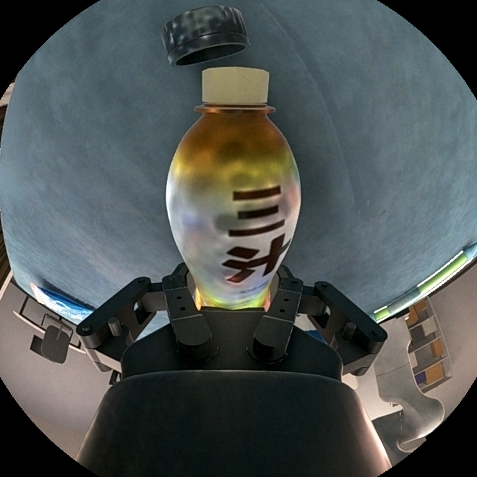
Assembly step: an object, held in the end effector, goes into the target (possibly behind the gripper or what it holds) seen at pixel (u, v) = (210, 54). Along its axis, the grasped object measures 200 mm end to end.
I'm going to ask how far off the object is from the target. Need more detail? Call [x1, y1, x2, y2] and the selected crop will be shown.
[110, 10, 360, 260]
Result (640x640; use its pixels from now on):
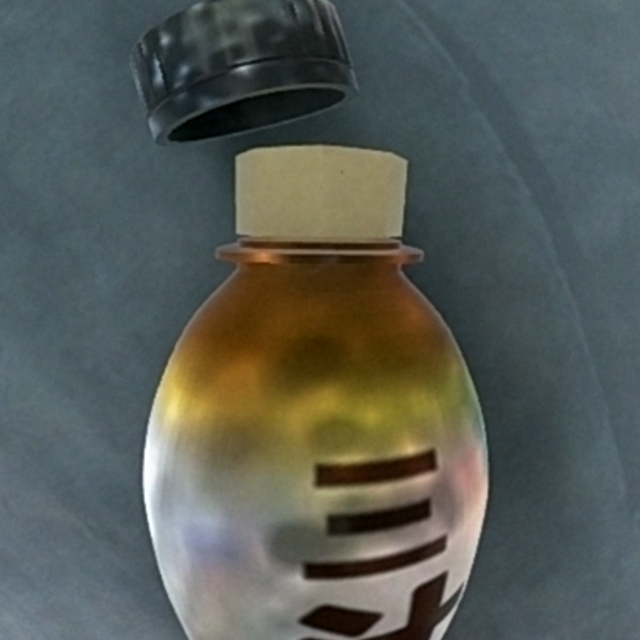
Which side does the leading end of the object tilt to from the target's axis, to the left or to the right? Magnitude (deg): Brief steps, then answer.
Leading end at [321, 153]
50 mm back along its center line: [316, 434]
If it were straight, that would be at [379, 429]
The difference has a component of 63.4 px to the left
At about 5.42 px/mm, that's 63.4 / 5.42 = 11.7 mm
Its tail end leans asin(11.7 / 50) = 14° that way, so its leading end points to the right
Answer: 14° right
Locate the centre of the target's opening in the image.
[256, 114]
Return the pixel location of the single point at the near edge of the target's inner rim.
[245, 96]
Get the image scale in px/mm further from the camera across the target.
1.3
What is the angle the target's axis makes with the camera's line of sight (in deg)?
78
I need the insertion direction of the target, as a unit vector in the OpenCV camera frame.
[-0.21, -0.69, -0.69]
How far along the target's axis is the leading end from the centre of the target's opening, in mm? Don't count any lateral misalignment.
9.1 mm
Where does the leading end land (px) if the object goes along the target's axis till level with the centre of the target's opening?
[308, 102]
